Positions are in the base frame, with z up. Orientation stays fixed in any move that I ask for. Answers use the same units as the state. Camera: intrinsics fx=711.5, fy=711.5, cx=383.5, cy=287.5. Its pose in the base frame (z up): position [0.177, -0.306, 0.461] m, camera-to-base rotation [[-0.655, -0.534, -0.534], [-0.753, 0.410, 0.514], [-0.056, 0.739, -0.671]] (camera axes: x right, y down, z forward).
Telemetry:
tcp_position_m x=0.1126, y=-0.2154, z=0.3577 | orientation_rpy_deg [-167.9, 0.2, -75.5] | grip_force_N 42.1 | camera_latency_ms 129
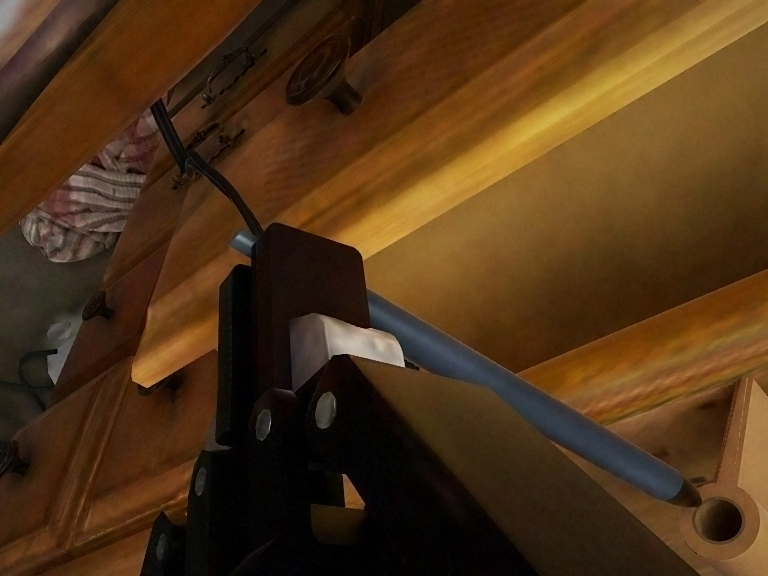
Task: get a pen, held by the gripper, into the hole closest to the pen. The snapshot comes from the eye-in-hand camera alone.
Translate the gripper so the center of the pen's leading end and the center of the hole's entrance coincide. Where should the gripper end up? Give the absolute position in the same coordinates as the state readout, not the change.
x=0.1095, y=-0.2185, z=0.3624

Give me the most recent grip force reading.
42.1 N
